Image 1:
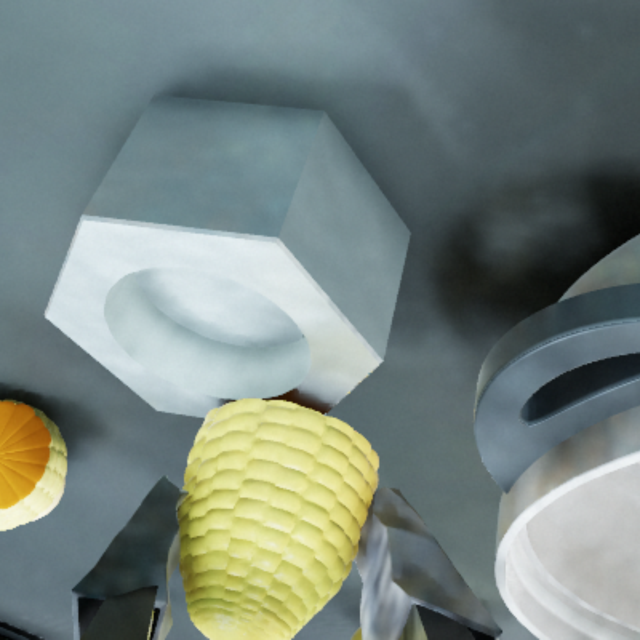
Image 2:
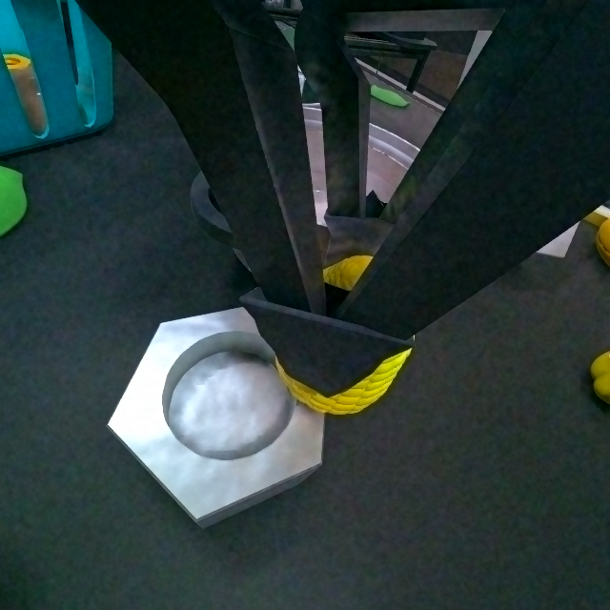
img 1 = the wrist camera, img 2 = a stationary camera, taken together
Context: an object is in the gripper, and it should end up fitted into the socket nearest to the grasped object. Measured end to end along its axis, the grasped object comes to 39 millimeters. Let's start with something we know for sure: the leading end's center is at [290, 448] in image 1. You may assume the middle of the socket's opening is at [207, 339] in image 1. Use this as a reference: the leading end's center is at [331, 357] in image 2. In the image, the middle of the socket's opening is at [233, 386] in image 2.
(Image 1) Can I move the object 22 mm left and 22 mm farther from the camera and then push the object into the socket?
Not yet. That move goes the wrong way. Shift the object 22 mm left and 22 mm closer to the camera. Then push it straight in.
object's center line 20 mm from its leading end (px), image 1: [264, 541]
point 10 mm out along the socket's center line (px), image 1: [189, 384]
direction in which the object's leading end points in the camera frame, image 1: [0.19, -0.75, 0.64]
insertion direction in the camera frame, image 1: [0.19, -0.74, 0.64]
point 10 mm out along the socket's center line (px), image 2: [234, 371]
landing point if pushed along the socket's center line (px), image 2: [328, 363]
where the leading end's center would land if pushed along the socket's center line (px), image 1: [295, 432]
